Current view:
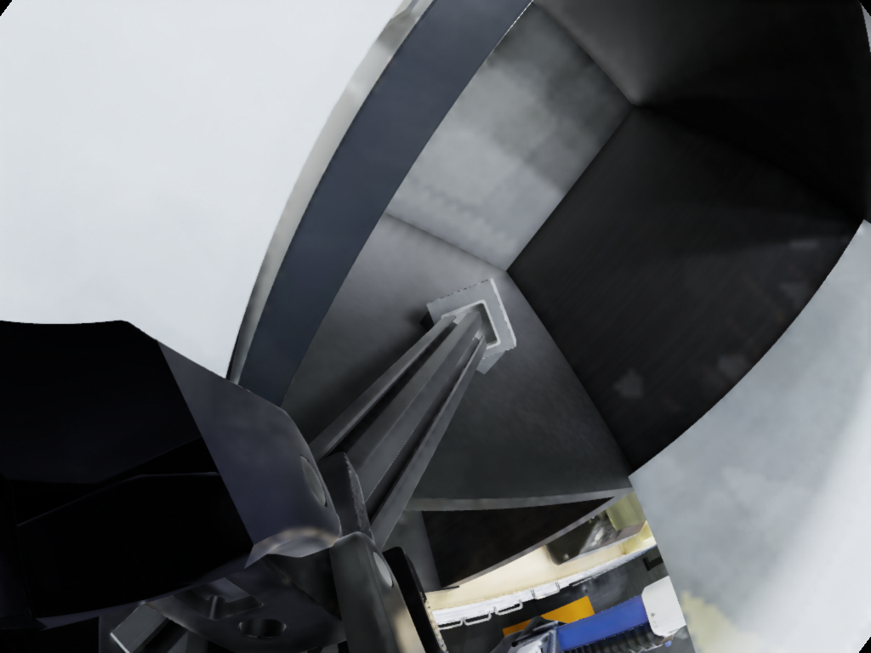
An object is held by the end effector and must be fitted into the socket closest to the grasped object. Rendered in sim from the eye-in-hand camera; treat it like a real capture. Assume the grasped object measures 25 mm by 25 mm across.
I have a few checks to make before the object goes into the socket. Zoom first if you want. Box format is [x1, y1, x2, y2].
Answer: [400, 270, 520, 390]
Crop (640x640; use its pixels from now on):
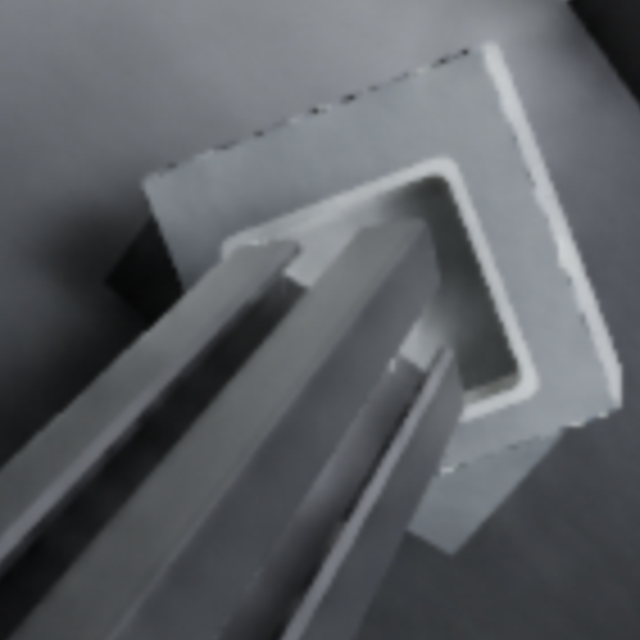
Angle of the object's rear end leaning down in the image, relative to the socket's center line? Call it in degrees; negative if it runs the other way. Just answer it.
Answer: +8
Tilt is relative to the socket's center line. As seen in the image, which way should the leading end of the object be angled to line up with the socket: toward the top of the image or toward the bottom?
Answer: bottom
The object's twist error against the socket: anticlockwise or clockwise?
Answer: The twist error is clockwise.
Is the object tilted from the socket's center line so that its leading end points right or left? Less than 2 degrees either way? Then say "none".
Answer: Right
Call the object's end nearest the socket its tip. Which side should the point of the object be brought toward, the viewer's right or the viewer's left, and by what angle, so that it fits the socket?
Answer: The viewer's left, 4°
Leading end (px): [347, 332]
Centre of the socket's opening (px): [378, 317]
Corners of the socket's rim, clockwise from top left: [232, 250], [443, 169], [525, 384], [314, 460]
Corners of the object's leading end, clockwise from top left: [227, 248], [427, 216], [467, 416], [271, 441]
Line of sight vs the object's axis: 21 degrees
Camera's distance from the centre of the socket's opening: 25.1 cm
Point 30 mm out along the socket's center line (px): [344, 355]
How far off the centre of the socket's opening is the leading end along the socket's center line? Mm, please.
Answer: Can't tell exactly from nearly end-on: probably 0 to 21 mm. A look from the side would help.
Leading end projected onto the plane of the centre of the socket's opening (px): [363, 314]
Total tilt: 9 degrees
